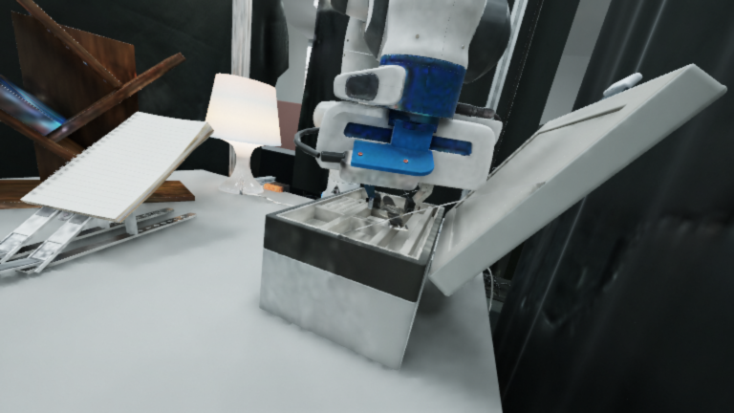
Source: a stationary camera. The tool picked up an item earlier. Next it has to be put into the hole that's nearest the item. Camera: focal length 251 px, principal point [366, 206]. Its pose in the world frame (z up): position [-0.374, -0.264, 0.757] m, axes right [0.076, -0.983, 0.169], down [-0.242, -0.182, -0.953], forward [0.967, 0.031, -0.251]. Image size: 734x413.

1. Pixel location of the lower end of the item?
[390, 214]
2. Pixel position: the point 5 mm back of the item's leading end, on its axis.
[391, 210]
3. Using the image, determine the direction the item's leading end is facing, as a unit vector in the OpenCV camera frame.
[-0.16, 0.95, 0.27]
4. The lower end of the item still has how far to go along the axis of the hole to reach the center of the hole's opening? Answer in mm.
2.9 mm
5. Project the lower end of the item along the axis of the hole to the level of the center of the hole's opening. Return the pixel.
[390, 216]
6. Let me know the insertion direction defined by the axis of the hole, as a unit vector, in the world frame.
[0.00, 0.00, -1.00]
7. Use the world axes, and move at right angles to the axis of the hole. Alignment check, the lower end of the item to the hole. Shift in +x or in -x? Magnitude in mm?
Hard to tell from this view: somewhere between 1.0 mm +x and 21.0 mm +x. I'd look again from closer, or from another side.
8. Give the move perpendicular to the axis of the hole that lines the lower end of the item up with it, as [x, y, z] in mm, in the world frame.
[6.9, 15.0, 0.0]
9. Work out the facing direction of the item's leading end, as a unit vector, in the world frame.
[0.02, -0.01, -1.00]
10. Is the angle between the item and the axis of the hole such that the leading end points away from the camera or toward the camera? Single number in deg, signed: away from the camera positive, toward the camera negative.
+1
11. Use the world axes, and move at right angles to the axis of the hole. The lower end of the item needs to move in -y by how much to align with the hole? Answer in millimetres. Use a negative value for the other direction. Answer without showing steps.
-15.0
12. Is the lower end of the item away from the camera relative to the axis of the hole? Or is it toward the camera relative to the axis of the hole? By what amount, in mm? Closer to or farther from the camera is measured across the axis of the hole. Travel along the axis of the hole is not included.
Hard to tell from this view: somewhere between 17.0 mm toward and 4.0 mm away. I'd look again from closer, or from another side.
